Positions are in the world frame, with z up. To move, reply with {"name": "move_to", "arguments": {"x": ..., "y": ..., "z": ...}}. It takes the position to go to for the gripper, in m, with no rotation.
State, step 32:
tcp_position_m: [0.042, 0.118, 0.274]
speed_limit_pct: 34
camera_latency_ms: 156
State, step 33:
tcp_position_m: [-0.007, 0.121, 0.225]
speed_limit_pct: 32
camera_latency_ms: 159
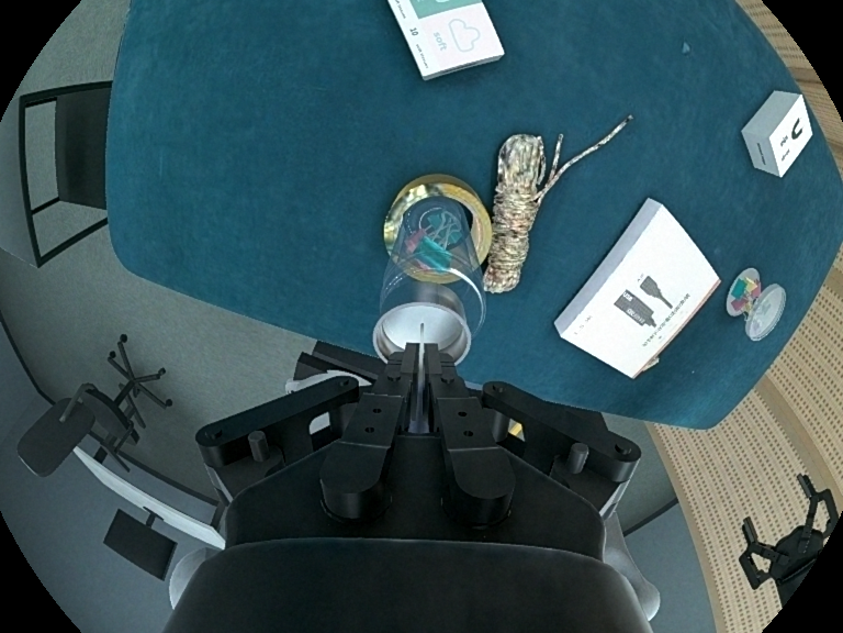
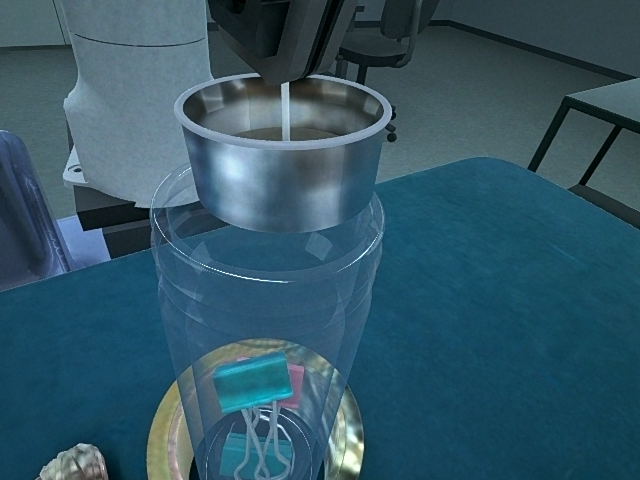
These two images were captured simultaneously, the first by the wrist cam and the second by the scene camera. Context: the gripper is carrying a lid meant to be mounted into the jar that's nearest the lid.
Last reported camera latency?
159 ms
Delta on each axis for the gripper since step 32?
[-0.049, 0.003, -0.049]
